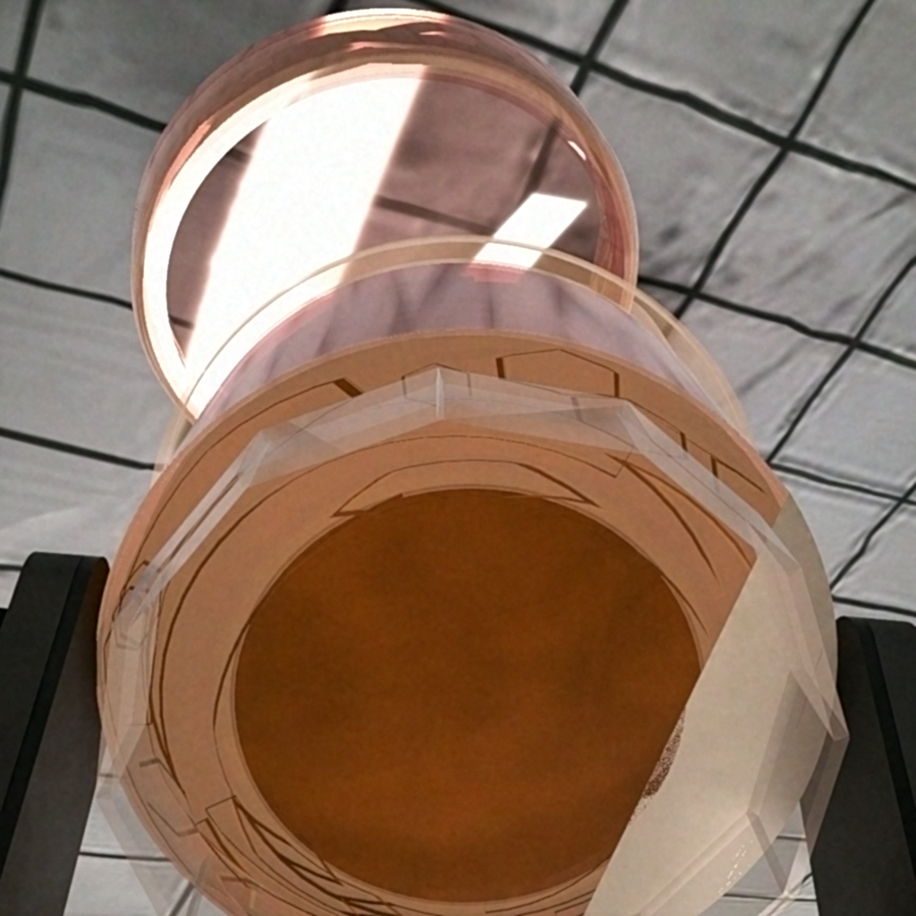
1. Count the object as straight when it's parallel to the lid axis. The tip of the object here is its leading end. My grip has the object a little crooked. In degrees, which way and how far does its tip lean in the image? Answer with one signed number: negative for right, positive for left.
-5°
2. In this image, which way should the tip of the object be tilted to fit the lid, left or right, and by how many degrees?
Left, 5 degrees
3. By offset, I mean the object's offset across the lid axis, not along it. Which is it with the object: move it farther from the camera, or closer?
Move it closer to the camera, 22 mm.
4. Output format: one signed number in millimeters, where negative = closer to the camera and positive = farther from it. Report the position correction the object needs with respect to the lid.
-22
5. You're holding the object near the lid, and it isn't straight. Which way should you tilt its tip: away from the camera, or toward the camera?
toward
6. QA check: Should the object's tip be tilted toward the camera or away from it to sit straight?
The tip should be tilted 23° toward the camera.
